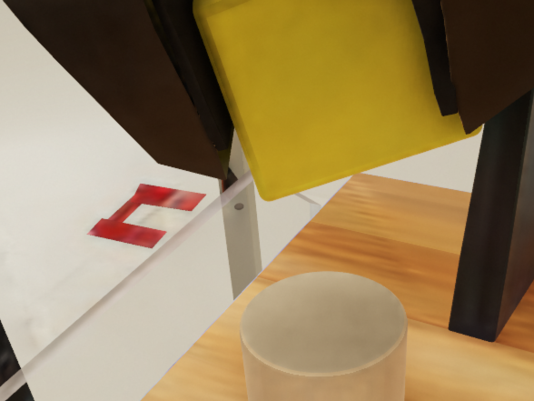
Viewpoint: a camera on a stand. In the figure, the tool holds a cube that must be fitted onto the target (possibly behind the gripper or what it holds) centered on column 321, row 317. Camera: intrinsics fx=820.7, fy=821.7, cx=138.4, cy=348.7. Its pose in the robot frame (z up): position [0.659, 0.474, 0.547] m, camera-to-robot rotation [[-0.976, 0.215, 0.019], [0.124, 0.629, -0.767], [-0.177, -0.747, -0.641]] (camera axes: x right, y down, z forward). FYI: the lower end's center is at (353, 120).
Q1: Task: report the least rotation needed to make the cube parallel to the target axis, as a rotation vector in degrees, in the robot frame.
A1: [0, -13, 0]
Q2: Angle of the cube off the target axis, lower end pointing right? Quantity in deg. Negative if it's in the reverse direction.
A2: 12
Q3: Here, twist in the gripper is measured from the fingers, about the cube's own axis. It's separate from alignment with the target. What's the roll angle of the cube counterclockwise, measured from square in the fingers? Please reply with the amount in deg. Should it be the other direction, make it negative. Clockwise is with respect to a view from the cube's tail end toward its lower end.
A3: 13
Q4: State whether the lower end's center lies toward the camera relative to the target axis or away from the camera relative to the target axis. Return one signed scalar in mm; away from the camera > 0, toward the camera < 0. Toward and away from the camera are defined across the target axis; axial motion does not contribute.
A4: -0.6
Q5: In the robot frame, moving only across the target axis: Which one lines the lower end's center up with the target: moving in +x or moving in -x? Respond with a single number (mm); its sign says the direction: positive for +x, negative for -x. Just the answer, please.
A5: 5.3
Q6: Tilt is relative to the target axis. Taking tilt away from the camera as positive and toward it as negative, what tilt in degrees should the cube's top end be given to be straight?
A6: +3°
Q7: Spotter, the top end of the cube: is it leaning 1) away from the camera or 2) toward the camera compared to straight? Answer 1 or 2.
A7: 2
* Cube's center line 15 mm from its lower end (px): (327, 22)
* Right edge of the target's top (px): (408, 314)
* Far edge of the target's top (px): (321, 268)
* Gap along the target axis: 37.0 mm
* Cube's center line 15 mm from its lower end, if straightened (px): (351, 14)
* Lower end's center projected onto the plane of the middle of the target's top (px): (355, 318)
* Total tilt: 13°
